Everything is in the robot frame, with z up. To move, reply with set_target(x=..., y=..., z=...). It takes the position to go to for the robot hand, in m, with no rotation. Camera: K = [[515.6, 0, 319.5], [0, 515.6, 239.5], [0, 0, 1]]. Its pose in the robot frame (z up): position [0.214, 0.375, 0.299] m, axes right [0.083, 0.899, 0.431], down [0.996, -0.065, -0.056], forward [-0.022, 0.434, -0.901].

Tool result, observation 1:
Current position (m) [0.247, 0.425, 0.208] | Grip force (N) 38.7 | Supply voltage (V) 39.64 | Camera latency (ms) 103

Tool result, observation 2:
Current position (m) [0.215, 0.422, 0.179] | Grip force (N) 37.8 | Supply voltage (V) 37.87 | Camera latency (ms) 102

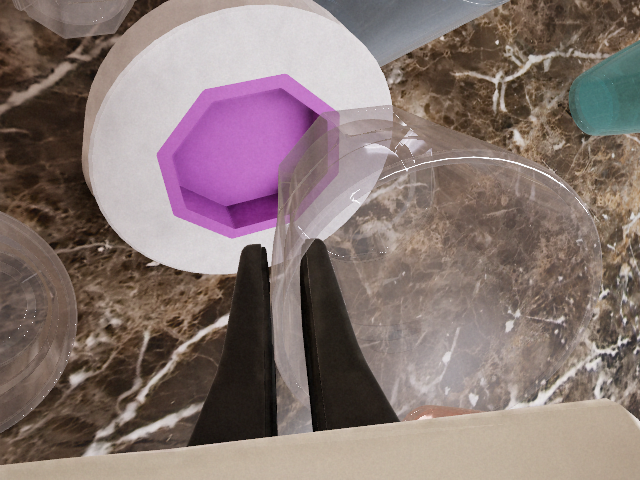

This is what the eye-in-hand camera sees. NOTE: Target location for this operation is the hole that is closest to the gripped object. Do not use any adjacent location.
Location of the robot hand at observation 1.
[0.247, 0.425, 0.208]

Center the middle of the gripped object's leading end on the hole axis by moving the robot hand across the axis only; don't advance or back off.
set_target(x=0.224, y=0.391, z=0.170)
